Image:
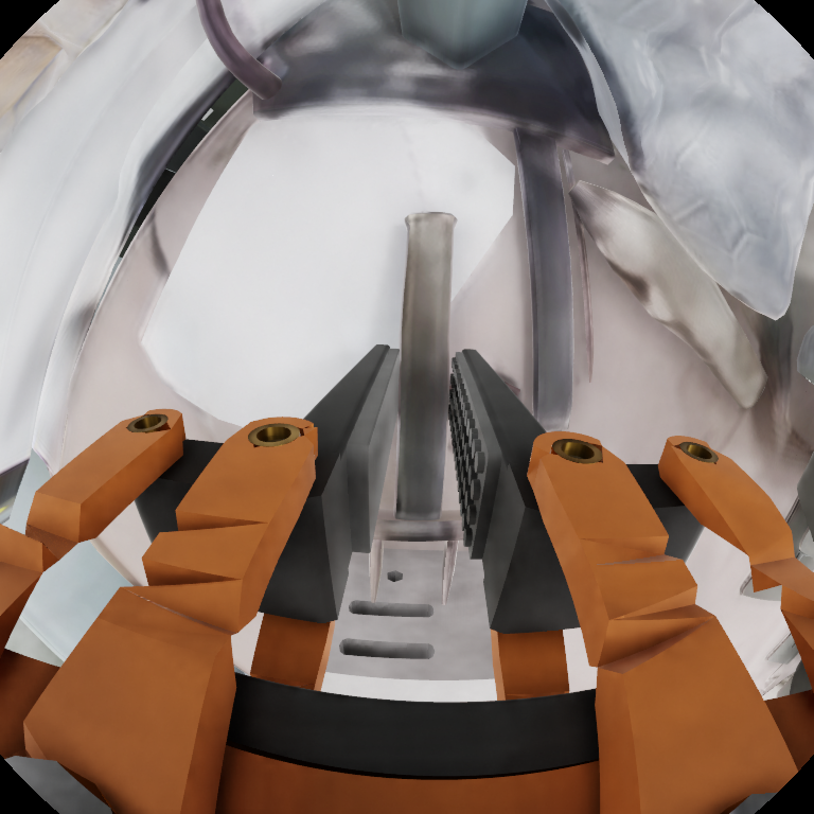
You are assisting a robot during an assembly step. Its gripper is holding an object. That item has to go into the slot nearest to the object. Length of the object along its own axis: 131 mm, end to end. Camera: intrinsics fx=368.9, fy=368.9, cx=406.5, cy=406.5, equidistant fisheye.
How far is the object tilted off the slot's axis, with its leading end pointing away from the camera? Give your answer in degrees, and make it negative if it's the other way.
-14
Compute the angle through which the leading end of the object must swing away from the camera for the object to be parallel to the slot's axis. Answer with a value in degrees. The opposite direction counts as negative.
14
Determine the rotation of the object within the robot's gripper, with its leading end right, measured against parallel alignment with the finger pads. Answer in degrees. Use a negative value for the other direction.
0
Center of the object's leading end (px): (408, 603)
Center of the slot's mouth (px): (391, 609)
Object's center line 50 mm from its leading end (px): (416, 465)
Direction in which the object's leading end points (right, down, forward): [-0.04, 1.00, 0.03]
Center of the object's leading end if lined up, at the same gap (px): (391, 602)
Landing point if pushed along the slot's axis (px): (408, 611)
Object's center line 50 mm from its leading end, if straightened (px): (413, 478)
